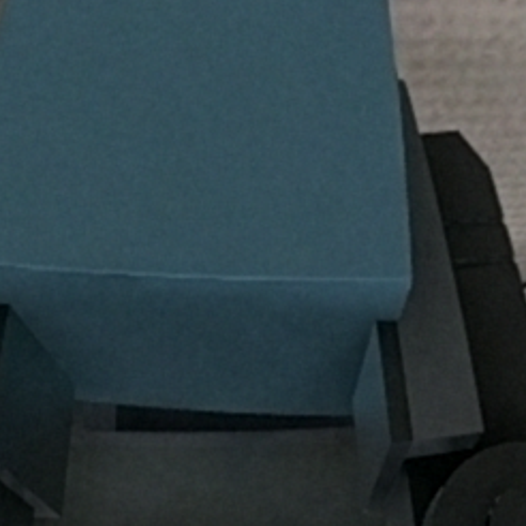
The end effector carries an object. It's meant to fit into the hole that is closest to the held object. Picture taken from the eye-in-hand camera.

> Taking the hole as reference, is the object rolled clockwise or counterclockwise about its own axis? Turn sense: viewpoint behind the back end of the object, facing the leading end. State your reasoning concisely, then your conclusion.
Across its leading end, its midline runs from (72, 266) to (366, 275)
Matched to the hole, that would run from (71, 275) to (365, 265)
So it's rolled about 4° clockwise
Answer: clockwise

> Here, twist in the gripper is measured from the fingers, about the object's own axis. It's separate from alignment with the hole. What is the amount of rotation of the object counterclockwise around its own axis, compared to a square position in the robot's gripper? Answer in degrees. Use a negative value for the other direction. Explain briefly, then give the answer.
Across its leading end, its midline runs from (72, 266) to (366, 275)
Square in the fingers, that would run from (70, 277) to (365, 263)
So it's rolled about 5° clockwise
Answer: -5

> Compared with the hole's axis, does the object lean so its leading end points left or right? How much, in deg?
left, 1 degree

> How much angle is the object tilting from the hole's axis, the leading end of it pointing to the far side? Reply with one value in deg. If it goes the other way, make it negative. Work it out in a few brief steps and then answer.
If it were straight, the object would be seen about 21° from end-on
It's seen about 26° from end-on
Its back end leans 26 - 21 = 5° to the far side, so its leading end points to the near side
Answer: -5
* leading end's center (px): (216, 273)
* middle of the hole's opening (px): (224, 300)
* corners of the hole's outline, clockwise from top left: (96, 187), (352, 174), (373, 425), (79, 431)
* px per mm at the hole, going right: 7.7
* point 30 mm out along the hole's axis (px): (200, 201)
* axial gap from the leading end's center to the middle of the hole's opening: 10.2 mm
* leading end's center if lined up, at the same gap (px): (217, 273)
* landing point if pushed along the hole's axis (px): (222, 300)
